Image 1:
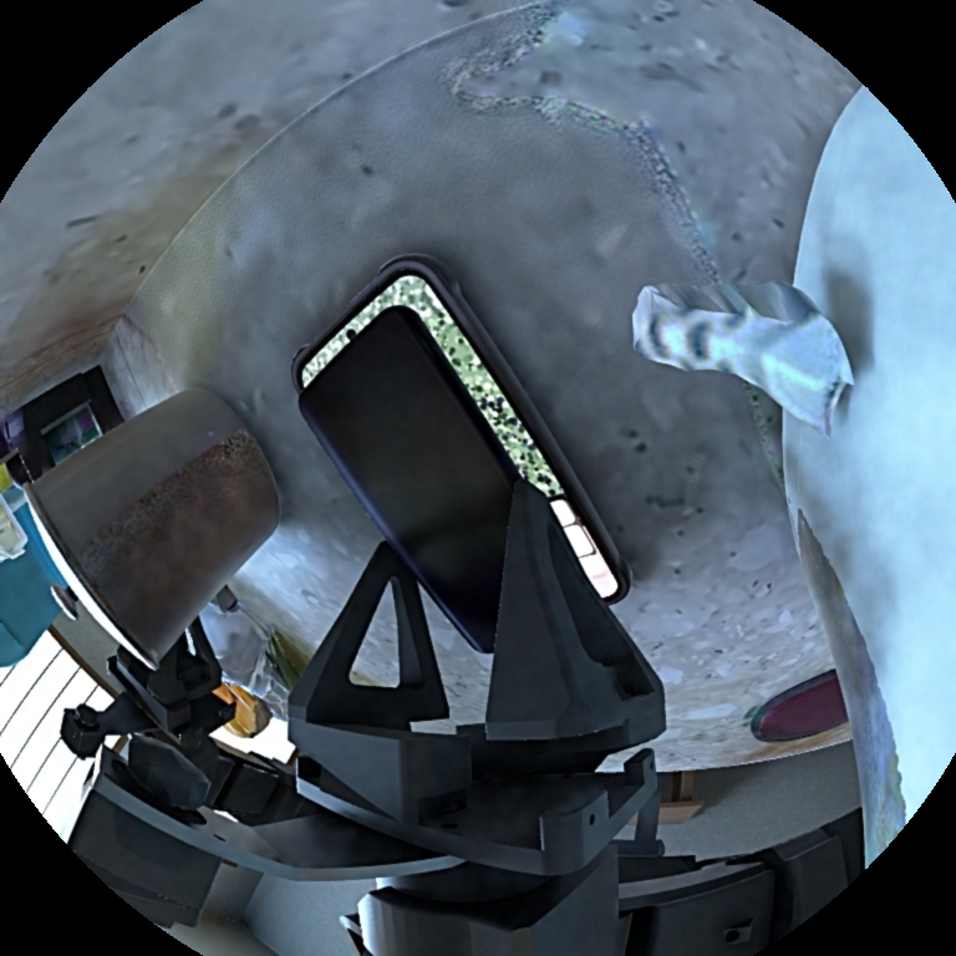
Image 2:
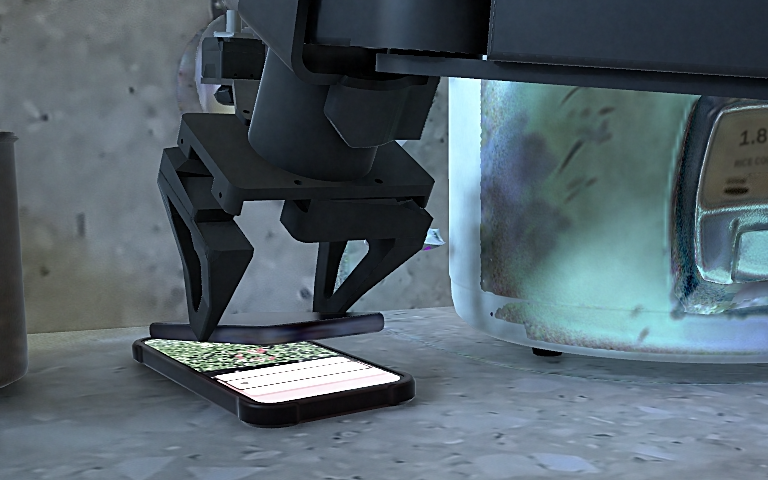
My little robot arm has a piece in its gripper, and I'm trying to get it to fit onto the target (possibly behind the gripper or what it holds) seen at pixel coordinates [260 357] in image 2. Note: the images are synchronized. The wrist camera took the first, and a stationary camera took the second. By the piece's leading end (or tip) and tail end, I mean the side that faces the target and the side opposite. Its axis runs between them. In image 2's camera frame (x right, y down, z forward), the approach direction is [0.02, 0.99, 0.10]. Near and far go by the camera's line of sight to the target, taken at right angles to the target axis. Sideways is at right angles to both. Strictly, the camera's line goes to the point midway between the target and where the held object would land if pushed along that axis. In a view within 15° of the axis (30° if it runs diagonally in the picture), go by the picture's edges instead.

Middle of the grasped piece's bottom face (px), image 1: (452, 507)
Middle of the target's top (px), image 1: (462, 489)
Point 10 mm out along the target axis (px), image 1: (454, 504)
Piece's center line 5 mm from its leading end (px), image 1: (446, 513)
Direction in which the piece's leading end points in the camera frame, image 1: [0.34, -0.42, 0.84]
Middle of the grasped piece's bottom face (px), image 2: (258, 335)
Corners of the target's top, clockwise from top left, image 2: (124, 340), (261, 323), (426, 377), (259, 406)
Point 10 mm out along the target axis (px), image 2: (259, 337)
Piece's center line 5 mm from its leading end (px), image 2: (258, 325)
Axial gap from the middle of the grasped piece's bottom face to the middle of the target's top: 11.3 mm
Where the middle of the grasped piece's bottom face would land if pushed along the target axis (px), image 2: (259, 357)
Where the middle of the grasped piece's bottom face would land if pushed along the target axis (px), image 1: (461, 490)
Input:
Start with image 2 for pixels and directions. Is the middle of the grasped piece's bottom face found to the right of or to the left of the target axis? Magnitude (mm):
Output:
0.4 mm left
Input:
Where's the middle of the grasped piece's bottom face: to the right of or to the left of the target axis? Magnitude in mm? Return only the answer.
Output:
0.4 mm left
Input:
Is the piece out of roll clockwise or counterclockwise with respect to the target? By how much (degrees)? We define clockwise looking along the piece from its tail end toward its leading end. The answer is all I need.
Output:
1.5° counterclockwise
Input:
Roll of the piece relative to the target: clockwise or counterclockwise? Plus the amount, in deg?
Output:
1.5° counterclockwise
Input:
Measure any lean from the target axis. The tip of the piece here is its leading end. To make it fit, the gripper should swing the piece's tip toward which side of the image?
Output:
Left
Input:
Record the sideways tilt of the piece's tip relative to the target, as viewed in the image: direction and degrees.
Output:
Right, 2.6°
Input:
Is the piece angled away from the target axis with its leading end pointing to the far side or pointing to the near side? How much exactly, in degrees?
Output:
7.1° to the near side
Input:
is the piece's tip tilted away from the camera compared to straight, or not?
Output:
no
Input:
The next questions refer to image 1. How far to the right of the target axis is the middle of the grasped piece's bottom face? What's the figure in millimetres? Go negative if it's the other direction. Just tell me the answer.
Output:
-0.1
